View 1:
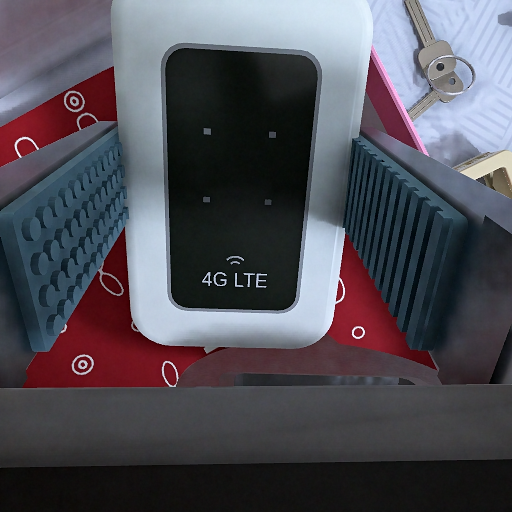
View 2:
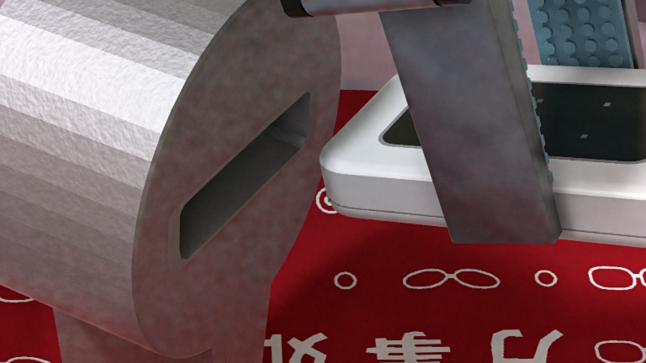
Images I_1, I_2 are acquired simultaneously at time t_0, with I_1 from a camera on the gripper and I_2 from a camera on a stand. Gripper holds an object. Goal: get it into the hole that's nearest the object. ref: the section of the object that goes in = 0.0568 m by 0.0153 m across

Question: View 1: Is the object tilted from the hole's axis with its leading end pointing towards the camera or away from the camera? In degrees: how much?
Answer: Away, 16°
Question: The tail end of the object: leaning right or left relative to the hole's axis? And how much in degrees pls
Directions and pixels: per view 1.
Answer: Right, 1°
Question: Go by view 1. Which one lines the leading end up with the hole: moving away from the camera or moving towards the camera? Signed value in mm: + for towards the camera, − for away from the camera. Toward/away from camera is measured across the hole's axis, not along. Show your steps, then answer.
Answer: View 1: leading end at x=232, y=337, hole at x=327, y=385
View 2: leading end at x=361, y=132, hole at x=248, y=172
Let g be the gap along the axis, d the offset away from view 1's camera, and s the offset to the right in view 1
s ≈ -29.7 mm
In view 1 it looks 10.4 mm out along the axis: 0.93 g + 0.37 d + 0.04 s = 10.4
In view 2 it looks -18.6 mm across the axis (down is positive): 0.85 d + 0.53 s = -18.6
Solving: g = 13.8 mm, d = -3.4 mm
So: -3.4
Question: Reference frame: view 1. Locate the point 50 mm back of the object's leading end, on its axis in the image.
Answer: x=238, y=170
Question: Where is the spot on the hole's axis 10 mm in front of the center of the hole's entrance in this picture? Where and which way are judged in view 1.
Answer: x=330, y=354
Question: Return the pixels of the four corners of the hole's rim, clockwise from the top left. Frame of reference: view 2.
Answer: x=179, y=208, x=310, y=86, x=307, y=141, x=179, y=266
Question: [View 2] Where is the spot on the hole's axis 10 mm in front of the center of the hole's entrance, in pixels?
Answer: x=286, y=186
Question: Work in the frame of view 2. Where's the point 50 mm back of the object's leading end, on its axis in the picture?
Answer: x=557, y=147
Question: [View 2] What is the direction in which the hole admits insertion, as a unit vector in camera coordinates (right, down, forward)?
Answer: [-0.88, -0.32, 0.36]
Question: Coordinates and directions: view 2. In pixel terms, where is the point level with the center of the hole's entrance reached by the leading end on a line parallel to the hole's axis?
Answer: x=311, y=115
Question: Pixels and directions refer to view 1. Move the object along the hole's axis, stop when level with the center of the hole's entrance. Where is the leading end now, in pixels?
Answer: x=230, y=382
